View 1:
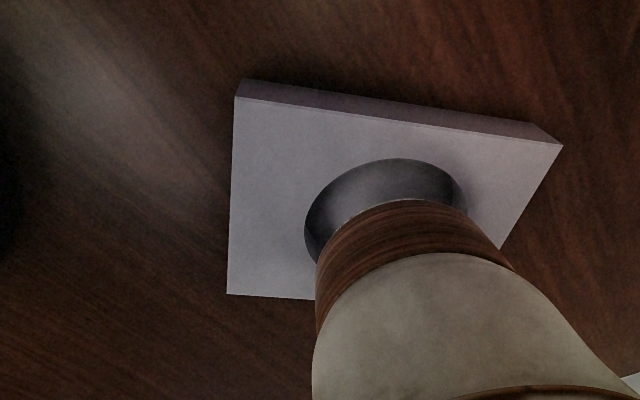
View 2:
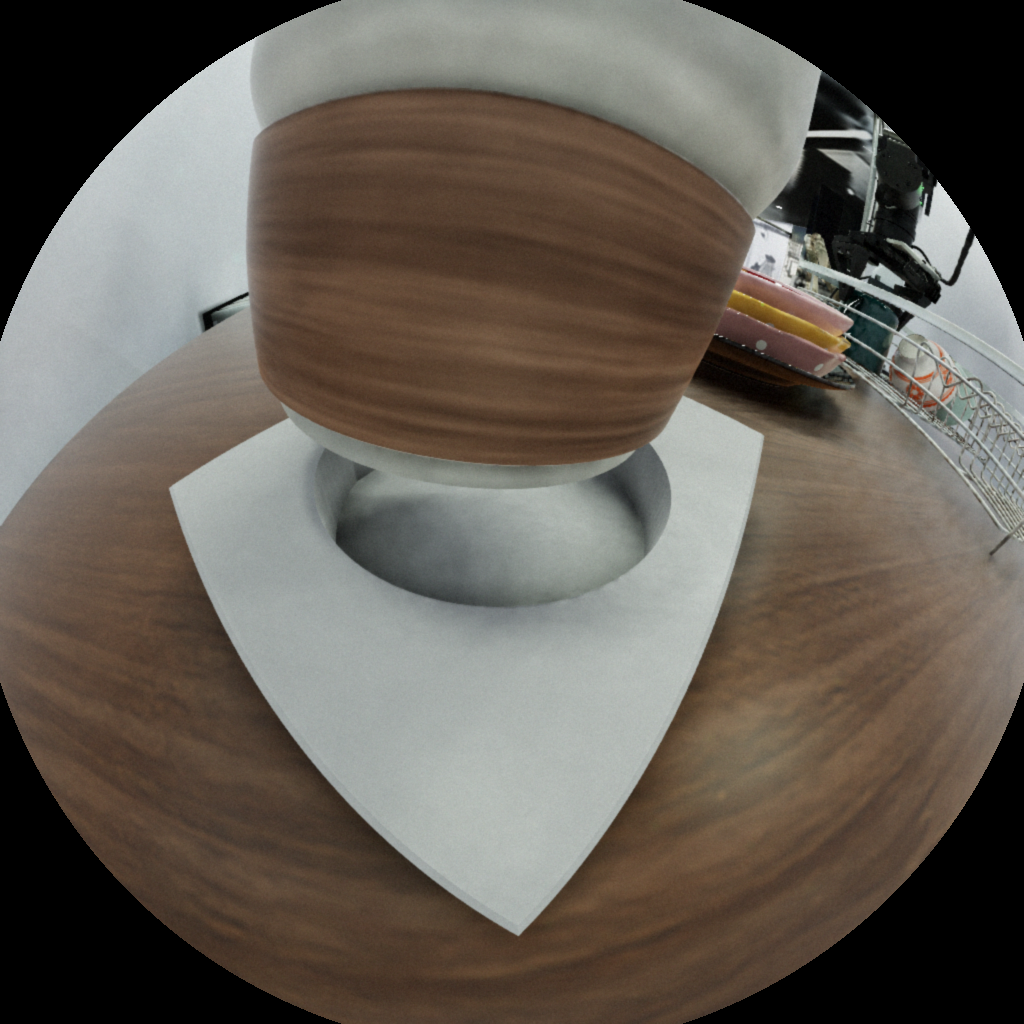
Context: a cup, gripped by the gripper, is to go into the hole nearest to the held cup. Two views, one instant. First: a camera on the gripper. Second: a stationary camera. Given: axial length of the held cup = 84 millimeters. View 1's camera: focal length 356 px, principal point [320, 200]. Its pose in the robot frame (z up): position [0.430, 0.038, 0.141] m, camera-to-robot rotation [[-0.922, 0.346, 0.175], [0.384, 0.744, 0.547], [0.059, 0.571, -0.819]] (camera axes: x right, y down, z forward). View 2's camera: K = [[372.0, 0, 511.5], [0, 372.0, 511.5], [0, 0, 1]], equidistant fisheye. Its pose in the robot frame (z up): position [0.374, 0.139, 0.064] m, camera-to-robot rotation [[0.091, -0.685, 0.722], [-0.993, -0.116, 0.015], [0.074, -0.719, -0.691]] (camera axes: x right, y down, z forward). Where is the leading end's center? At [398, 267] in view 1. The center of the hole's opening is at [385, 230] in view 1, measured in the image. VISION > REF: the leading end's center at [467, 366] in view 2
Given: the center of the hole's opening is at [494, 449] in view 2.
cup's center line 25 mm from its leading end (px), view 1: [415, 312]
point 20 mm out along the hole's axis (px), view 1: [396, 263]
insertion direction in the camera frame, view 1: [-0.06, -0.57, 0.82]
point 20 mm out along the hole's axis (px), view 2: [500, 354]
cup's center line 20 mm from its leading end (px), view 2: [488, 256]
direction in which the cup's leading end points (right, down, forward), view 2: [-0.21, 0.67, 0.71]
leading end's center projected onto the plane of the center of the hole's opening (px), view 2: [466, 446]
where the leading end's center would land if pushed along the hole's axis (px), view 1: [389, 239]

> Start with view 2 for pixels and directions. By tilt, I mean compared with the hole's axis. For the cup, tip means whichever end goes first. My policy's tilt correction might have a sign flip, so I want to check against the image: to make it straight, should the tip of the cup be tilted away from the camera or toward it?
The tip should be tilted toward the camera.

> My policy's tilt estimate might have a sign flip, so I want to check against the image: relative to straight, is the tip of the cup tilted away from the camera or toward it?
The tip is tilted away from the camera.

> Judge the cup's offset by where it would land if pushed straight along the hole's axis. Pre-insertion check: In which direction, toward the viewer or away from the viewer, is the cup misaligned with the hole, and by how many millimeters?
Away from the viewer, 1 mm

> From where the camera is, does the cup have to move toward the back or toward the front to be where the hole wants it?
front

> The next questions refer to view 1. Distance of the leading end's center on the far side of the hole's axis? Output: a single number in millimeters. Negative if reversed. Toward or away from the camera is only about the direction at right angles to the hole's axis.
6
